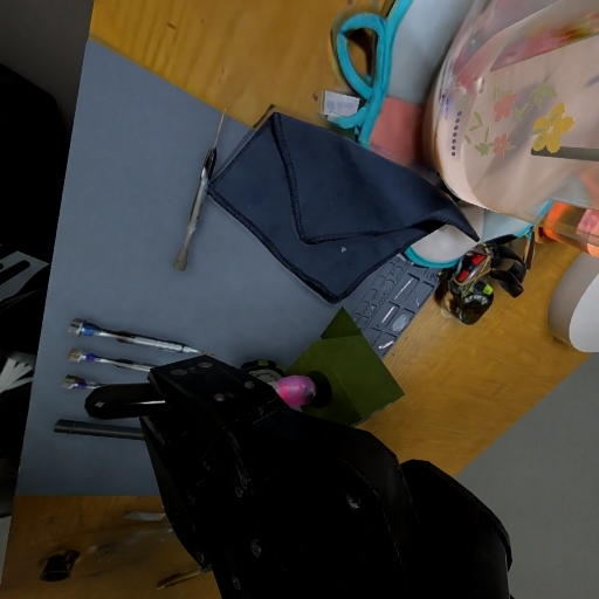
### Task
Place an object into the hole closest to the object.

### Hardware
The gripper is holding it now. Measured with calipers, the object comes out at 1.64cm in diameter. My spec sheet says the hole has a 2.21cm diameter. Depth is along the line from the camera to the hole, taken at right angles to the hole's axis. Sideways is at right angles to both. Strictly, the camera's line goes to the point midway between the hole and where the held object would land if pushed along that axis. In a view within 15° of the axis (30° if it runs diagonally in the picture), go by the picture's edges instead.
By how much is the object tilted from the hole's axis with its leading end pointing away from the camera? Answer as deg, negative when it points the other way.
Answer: -5

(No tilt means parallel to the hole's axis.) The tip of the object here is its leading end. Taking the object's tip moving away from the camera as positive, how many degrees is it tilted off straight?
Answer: -5°

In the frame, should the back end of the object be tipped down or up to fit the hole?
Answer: down

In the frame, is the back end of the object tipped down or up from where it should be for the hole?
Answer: up

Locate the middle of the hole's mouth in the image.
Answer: (316, 389)

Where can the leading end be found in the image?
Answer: (312, 389)

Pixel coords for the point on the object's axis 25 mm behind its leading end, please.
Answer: (276, 391)

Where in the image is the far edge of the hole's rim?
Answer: (304, 393)

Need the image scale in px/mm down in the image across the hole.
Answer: 1.8

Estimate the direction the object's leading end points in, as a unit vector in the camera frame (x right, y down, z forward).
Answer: [0.79, 0.15, 0.60]

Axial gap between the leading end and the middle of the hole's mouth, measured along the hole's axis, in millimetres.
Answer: 3.2 mm

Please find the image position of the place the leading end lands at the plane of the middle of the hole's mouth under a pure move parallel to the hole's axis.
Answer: (315, 388)

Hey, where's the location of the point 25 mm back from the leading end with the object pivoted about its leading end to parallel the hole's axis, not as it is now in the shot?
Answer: (280, 399)
